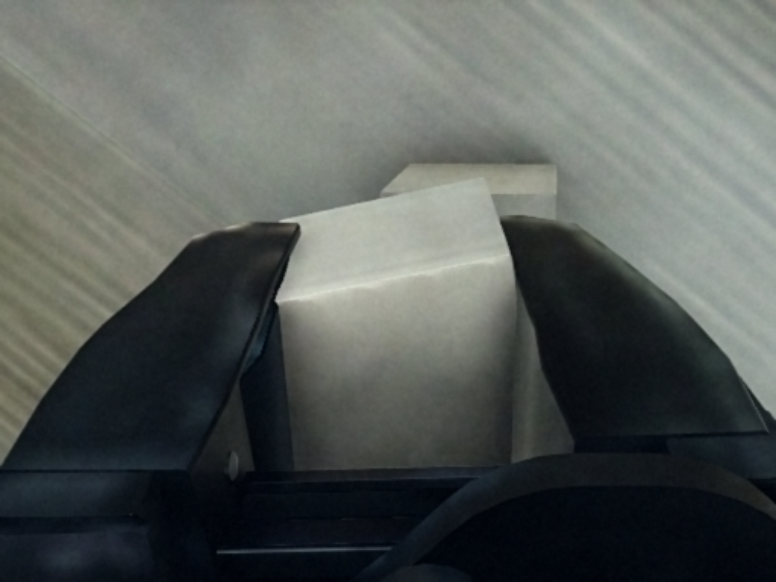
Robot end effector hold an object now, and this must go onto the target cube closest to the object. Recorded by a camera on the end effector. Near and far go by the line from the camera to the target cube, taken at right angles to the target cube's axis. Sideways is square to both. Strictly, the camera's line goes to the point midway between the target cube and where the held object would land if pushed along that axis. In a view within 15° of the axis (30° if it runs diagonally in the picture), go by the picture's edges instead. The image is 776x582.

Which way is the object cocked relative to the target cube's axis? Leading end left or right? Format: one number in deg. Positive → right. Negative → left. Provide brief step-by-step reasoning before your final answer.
Leading end at (402, 291)
20 mm back along its center line: (402, 361)
If it were straight, that would be at (371, 345)
The difference has a component of 34.8 px right
At about 8.44 px/mm, that's 34.8 / 8.44 = 4.1 mm
Its tail end leans asin(4.1 / 20) = 12° that way, so its leading end points left
Final answer: -12
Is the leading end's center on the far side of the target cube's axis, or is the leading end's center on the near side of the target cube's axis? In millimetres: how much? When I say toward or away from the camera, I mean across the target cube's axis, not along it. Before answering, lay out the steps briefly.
Leading end at (402, 291), target cube at (465, 277)
Gap along the axis ≈ 19.8 mm
Pushed straight on, it lands at (424, 254)
Its miss has a component of 4.5 px to the near side
Scale that way ≈ 5.74 px/mm
Offset = 4.5 / 5.74 = 0.8 mm
Final answer: 0.8 mm to the near side
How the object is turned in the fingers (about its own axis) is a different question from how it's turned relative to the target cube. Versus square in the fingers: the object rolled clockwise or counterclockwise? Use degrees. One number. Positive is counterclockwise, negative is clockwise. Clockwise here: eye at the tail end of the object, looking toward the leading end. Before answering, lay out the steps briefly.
Across its leading end, its midline runs from (305, 311) to (501, 271)
Square in the fingers, that would run from (302, 295) to (503, 288)
So it's rolled about 10° counterclockwise
Final answer: 10
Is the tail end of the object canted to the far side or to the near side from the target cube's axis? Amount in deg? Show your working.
Leading end at (402, 291)
20 mm back along its center line: (402, 361)
If it were straight, that would be at (371, 345)
The difference has a component of 3.2 px to the far side
At about 7.61 px/mm, that's 3.2 / 7.61 = 0.4 mm
Its tail end leans asin(0.4 / 20) = 1° that way, so its leading end points to the near side
Final answer: 1 degree to the far side
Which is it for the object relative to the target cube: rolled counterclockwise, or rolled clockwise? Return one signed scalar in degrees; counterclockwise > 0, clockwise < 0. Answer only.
11
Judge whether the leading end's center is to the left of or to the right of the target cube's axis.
left
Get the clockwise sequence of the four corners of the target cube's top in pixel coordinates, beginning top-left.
(378, 191), (557, 193), (550, 362), (383, 353)
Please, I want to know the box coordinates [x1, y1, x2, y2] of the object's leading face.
[278, 175, 517, 393]
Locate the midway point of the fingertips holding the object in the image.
(400, 296)
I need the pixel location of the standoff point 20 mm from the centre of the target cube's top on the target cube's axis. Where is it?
(450, 320)
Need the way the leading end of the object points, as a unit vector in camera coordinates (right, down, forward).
[0.02, -0.41, 0.91]
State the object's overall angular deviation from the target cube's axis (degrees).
12
